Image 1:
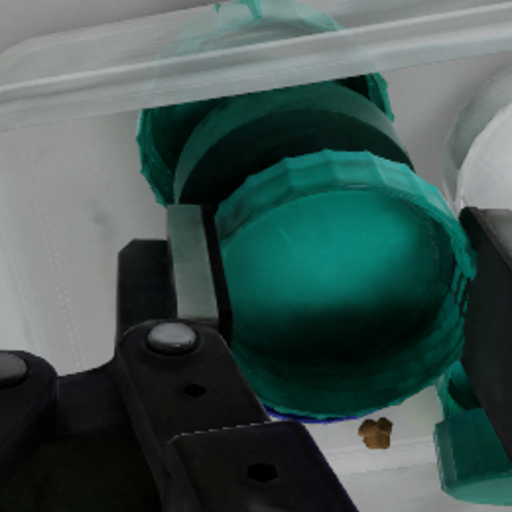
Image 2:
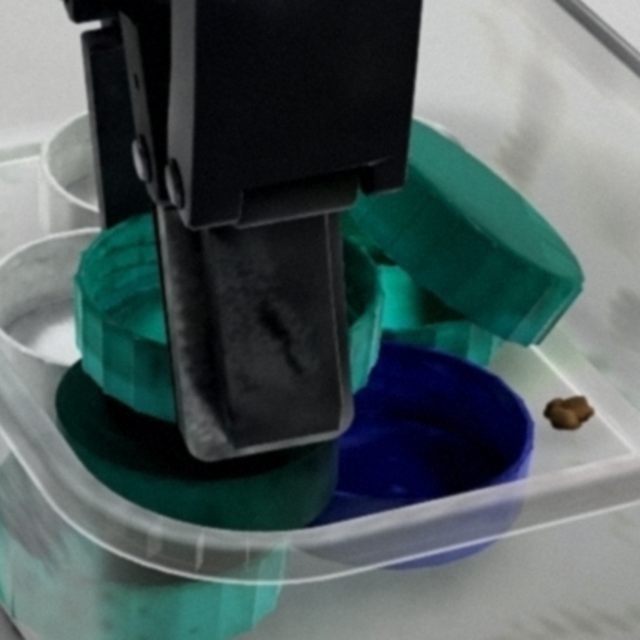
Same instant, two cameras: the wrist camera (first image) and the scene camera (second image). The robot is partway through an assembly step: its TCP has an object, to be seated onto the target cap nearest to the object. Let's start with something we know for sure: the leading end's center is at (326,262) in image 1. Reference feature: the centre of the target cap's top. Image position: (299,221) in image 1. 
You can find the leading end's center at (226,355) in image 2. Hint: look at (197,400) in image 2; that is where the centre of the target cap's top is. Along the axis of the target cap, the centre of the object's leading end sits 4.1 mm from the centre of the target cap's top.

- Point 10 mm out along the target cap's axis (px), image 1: (307,256)
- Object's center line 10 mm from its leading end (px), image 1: (337,300)
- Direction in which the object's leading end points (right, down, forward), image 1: [0.01, -0.47, 0.88]
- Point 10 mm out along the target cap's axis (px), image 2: (200,336)
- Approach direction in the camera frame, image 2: [-0.04, 0.88, 0.48]
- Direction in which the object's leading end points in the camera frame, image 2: [-0.05, 0.88, 0.47]
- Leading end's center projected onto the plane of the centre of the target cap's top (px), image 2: (225,381)
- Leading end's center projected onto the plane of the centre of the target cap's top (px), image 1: (323,248)
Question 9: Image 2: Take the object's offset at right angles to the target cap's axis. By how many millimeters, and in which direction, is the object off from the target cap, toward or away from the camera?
5 mm away from the camera
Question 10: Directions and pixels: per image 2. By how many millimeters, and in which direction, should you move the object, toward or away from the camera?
5 mm toward the camera
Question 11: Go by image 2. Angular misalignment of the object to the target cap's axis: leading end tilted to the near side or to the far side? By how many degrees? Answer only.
1 degree to the near side
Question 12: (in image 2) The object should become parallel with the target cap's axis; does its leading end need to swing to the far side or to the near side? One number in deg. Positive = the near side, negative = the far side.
-1
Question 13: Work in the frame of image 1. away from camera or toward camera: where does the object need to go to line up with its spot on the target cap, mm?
toward camera, 6 mm
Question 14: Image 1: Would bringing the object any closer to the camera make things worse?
No
